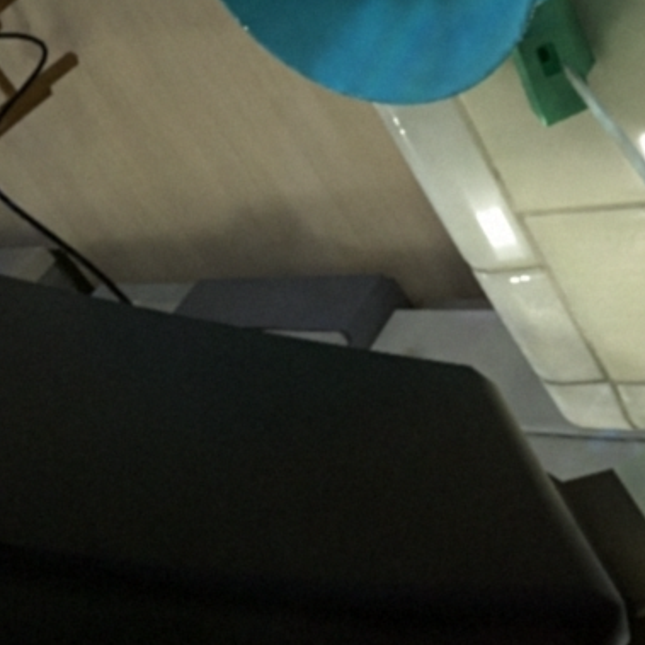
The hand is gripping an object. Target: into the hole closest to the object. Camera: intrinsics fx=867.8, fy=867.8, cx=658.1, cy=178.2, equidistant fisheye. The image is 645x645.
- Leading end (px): x=566, y=68
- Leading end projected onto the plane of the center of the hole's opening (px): x=559, y=62
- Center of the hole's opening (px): x=549, y=59
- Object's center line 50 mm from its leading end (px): x=618, y=137
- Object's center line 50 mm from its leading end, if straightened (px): x=636, y=126
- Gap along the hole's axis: 6.2 mm
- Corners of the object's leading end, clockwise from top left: x=561, y=60, x=566, y=59, x=571, y=76, x=566, y=77
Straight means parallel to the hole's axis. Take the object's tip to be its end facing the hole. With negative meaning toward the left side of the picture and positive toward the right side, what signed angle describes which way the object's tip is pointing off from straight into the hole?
+4°
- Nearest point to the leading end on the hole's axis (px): x=555, y=65
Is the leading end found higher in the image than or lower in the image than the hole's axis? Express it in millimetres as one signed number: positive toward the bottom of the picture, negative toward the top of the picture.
+1.2
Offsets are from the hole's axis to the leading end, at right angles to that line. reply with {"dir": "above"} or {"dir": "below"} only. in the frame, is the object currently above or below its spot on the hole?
{"dir": "below"}
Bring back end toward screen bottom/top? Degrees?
Toward screen top, 2°
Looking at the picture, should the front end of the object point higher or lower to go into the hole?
lower
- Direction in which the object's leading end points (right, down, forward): [-0.30, -0.39, 0.87]
